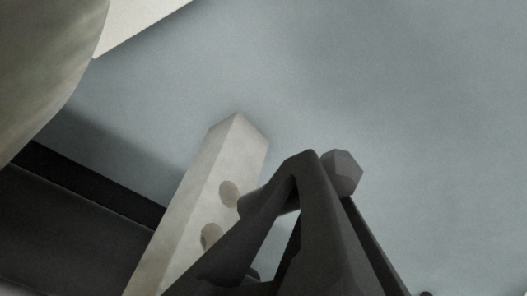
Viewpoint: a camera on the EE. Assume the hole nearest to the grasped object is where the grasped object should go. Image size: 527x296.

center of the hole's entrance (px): (213, 239)
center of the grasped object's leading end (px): (248, 210)
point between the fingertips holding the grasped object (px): (313, 170)
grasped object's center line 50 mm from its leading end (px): (340, 172)
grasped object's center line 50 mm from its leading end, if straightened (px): (340, 180)
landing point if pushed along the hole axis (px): (207, 223)
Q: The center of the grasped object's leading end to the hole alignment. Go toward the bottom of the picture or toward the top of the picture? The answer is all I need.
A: down
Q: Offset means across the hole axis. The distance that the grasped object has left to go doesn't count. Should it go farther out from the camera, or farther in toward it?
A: Farther out from the camera, 1.4 mm.
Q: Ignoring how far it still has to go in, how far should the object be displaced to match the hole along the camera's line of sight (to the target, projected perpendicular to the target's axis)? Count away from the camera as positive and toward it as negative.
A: +1.4 mm
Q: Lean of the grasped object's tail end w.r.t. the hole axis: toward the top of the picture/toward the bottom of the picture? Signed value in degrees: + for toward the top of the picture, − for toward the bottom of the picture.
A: +3
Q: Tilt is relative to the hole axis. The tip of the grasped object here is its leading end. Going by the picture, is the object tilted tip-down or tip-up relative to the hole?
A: tip-down
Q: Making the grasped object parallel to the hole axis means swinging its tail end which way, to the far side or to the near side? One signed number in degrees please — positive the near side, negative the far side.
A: +3
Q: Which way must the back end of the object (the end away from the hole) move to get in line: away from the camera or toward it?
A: Toward it
